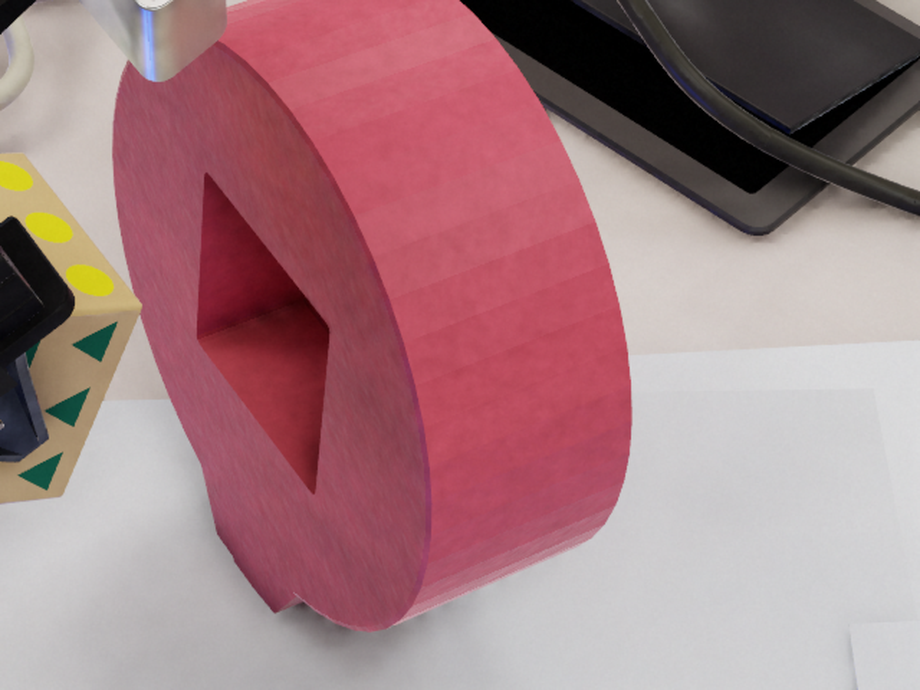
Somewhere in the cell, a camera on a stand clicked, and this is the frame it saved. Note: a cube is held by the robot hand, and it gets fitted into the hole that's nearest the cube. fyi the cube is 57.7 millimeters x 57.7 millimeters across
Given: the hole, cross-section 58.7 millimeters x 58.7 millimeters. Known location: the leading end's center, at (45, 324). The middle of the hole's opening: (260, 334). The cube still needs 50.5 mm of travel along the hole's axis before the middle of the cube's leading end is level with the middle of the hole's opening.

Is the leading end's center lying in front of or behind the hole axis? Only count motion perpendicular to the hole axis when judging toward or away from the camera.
In front

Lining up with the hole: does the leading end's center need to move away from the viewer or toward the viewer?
Away

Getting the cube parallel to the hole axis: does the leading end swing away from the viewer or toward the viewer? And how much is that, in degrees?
17° toward

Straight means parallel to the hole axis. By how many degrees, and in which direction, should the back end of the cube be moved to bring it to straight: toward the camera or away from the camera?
17°, away from the camera

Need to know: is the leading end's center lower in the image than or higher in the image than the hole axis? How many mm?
20 mm higher

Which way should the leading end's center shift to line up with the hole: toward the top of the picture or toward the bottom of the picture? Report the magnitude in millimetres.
20 mm down

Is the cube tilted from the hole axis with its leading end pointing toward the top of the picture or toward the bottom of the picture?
Down

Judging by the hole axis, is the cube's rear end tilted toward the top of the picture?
Yes

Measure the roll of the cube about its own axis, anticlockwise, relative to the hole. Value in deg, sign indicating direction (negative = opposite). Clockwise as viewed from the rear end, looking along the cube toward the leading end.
1

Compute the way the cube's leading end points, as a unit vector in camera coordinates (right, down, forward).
[0.75, -0.07, 0.66]

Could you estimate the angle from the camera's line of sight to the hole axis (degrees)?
68

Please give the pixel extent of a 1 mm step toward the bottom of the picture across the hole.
4.2

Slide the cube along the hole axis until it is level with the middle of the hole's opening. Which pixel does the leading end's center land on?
(236, 254)
